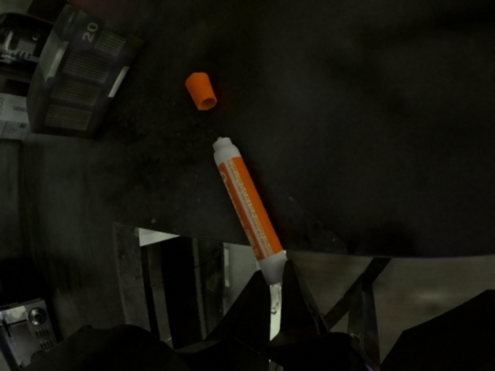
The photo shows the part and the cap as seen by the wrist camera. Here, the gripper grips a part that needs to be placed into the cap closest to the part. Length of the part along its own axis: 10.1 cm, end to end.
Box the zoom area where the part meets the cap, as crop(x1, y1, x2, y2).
crop(130, 50, 280, 200)
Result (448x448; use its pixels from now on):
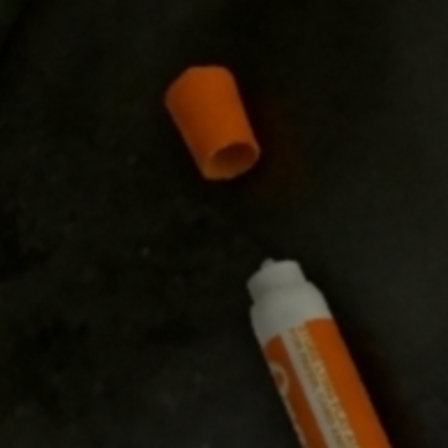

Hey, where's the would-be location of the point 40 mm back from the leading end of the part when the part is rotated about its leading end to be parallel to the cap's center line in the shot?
[337, 420]

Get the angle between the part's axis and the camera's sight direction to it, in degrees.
66°

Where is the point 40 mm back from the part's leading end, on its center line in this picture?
[335, 420]

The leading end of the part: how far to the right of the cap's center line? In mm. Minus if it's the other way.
-1.6

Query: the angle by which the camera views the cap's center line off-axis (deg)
58°

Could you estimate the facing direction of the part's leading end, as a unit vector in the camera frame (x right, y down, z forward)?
[-0.40, -0.90, 0.19]

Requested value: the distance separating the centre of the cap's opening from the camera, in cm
17.3 cm

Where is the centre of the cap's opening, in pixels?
[230, 161]

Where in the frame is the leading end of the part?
[266, 260]

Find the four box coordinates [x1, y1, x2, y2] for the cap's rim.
[203, 142, 256, 178]

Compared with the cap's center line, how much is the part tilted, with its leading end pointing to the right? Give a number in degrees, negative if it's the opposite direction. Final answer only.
+1
